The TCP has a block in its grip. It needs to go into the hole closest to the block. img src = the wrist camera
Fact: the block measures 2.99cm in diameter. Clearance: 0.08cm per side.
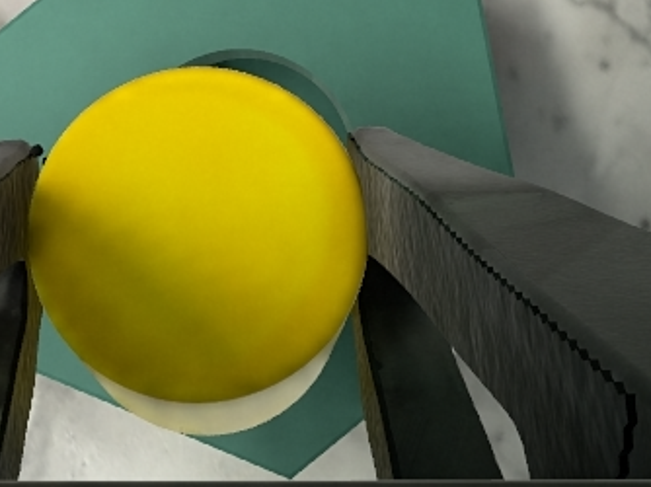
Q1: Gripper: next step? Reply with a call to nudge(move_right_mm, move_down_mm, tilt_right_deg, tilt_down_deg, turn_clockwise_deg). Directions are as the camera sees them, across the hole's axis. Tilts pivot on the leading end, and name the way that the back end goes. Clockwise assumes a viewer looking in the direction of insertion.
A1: nudge(2.7, -13.5, -3, 20, 0)

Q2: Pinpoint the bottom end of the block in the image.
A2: [206, 294]

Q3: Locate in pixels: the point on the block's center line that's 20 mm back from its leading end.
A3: [200, 251]

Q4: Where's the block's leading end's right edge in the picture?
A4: [340, 297]

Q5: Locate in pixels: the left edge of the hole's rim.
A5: [123, 166]

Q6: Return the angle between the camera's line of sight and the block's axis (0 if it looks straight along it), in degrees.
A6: 12

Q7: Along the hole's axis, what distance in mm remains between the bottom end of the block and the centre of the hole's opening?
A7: Hard to tell when looking along the axis: about 9 to 25 mm. A side view would settle it.

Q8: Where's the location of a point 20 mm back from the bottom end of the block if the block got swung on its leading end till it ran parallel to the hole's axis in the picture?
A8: [189, 324]

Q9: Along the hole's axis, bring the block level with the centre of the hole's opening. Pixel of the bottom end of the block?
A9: [220, 269]
